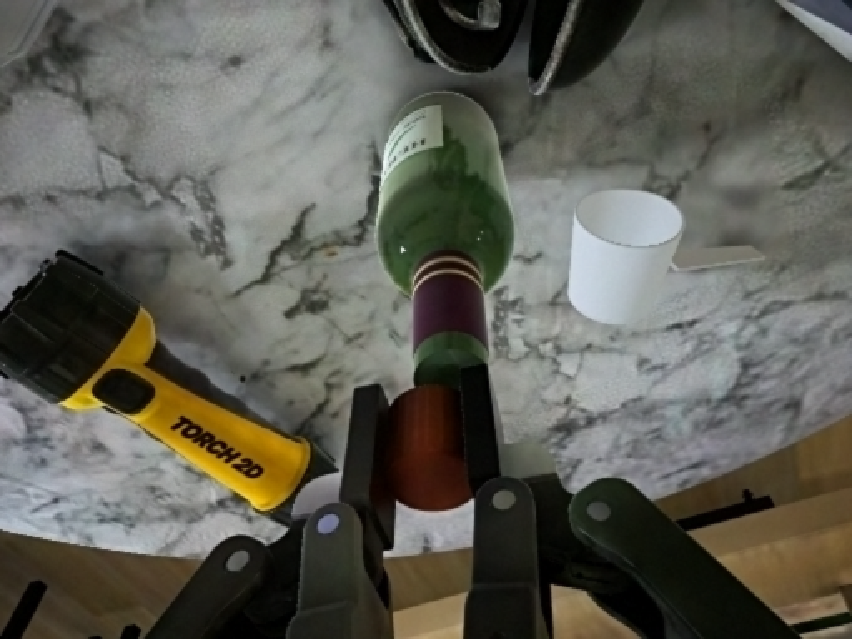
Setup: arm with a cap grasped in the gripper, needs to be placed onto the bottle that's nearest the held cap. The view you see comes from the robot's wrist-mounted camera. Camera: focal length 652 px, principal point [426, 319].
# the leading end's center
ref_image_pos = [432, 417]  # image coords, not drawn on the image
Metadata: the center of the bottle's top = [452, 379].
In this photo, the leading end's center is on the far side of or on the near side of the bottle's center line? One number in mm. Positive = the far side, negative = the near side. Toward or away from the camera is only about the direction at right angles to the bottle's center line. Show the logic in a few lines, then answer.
Leading end at [432, 417], bottle at [452, 379]
Gap along the axis ≈ 6.0 mm
Pushed straight on, it lands at [432, 401]
Its miss has a component of 21.3 px to the far side
Scale that way ≈ 2.75 px/mm
Offset = 21.3 / 2.75 = 7.7 mm
Answer: +7.7
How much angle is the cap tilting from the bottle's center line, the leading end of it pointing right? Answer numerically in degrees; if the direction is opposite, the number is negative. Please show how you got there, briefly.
Leading end at [432, 417]
20 mm back along its center line: [433, 477]
If it were straight, that would be at [433, 476]
The difference has a component of 0.2 px right
At about 4.15 px/mm, that's 0.2 / 4.15 = 0.0 mm
Its rear end leans asin(0.0 / 20) = 0° that way
Answer: 0
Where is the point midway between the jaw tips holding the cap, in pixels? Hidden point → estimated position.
[429, 401]
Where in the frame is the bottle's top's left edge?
[412, 380]
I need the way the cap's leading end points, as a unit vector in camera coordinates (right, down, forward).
[0.00, -0.61, 0.80]
